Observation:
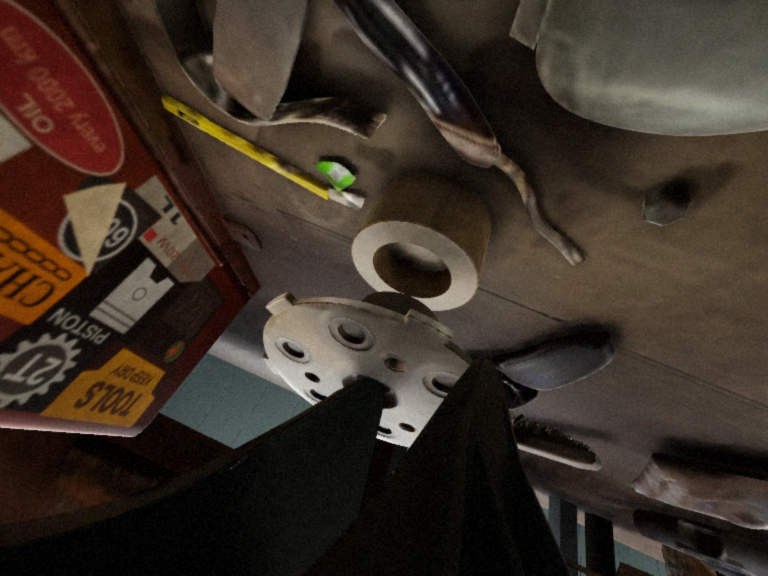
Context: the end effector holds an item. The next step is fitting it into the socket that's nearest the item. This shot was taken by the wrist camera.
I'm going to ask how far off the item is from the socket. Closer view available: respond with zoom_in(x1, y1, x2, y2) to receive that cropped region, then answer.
zoom_in(330, 190, 560, 420)
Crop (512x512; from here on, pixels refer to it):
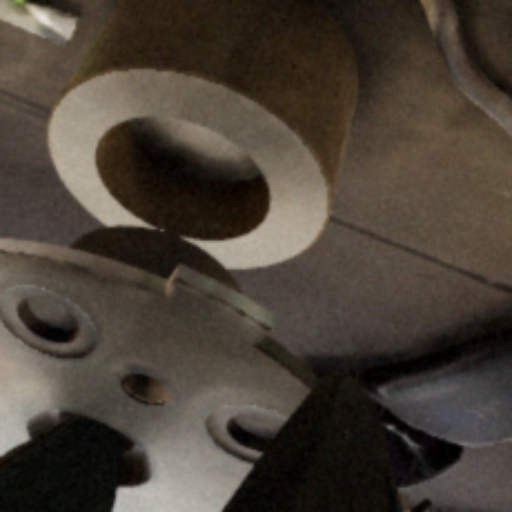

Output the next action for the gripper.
Swing the item's tail end 13° to the far side, pivoting on its leading end. Shift the item 4.1 mm left and 3.1 mm to the far side. Then guide it straight in.
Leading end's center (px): [149, 296]
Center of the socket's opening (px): [179, 185]
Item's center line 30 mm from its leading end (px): [109, 398]
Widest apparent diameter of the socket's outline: 183 px
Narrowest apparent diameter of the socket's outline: 112 px
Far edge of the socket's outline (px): [161, 230]
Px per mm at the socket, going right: 3.5
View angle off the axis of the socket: 53°
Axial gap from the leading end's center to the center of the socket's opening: 38.1 mm
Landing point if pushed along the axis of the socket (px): [195, 184]
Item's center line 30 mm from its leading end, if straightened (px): [104, 409]
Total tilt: 13°
